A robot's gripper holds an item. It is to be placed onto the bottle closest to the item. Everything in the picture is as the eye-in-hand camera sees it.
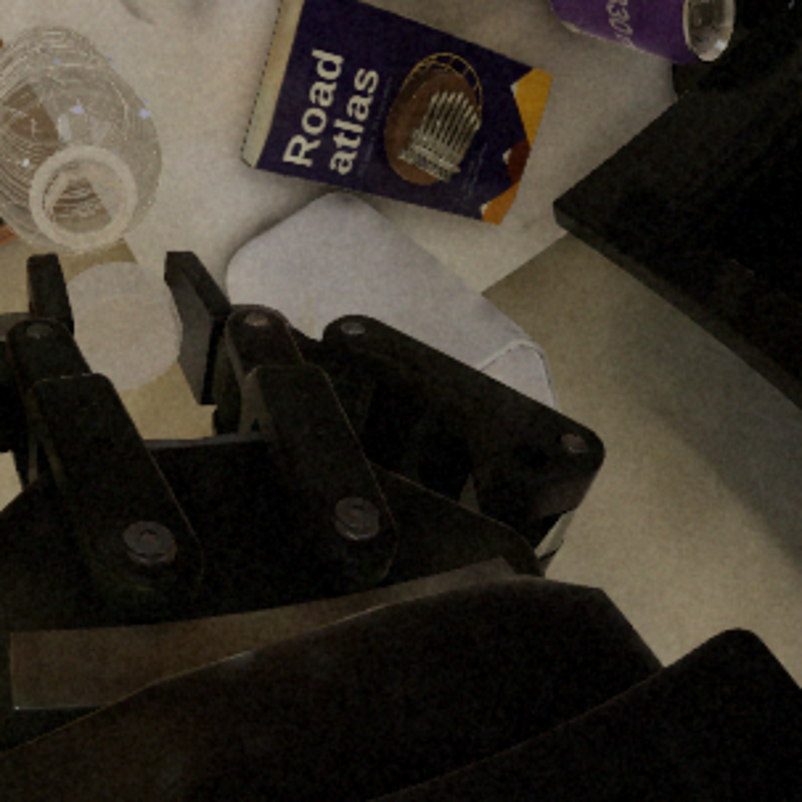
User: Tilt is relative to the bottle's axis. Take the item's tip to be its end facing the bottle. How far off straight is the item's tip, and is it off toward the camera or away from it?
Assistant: 6°, toward the camera

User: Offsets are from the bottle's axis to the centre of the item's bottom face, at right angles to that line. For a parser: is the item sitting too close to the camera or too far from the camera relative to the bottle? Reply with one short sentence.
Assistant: It is too far from the camera.

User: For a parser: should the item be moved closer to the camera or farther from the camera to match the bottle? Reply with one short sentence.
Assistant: It should be moved closer to the camera.

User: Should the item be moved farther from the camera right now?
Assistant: No
